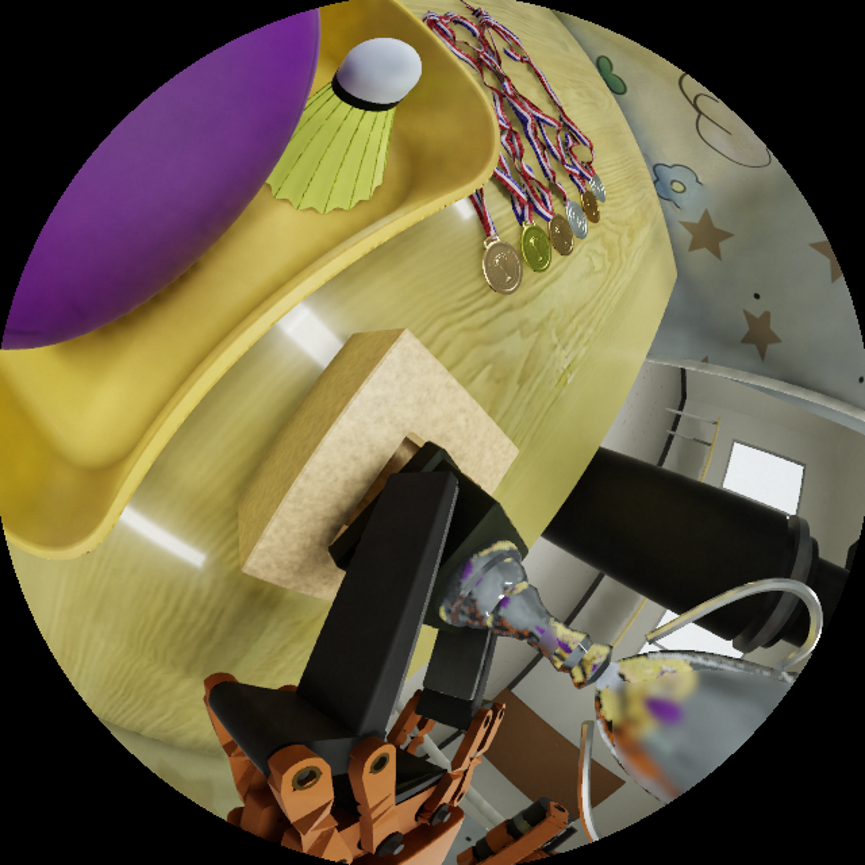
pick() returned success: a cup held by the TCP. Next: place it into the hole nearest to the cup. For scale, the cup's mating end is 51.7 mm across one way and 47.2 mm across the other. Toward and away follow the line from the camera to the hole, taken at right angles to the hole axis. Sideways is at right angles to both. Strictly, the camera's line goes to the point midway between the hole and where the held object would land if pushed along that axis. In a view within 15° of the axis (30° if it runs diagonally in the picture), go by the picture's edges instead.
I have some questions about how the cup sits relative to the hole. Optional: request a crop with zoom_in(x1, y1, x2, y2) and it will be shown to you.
zoom_in(170, 260, 670, 760)
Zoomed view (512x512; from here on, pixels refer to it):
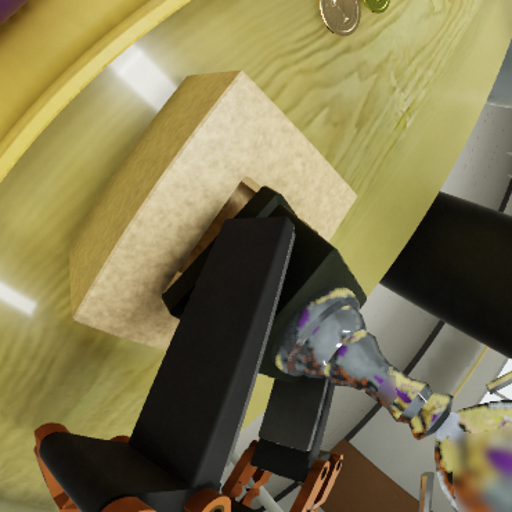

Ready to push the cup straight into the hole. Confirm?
Not yet. Tilt the cup's rear end 5° to the near side, pivoting on its leading end. Twist it 10° counterclockwise, as seen from its rear end. Move the cup 2.3 mm right. Then push it straight in.
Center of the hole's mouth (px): x=248, y=264
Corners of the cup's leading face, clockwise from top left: x=265, y=183, x=315, y=250, x=236, y=339, x=158, y=299
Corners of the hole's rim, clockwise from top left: x=245, y=174, x=319, y=232, x=250, y=329, x=159, y=298
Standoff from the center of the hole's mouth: 3.8 mm
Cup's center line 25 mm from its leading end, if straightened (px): x=288, y=310
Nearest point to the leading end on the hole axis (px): x=253, y=268
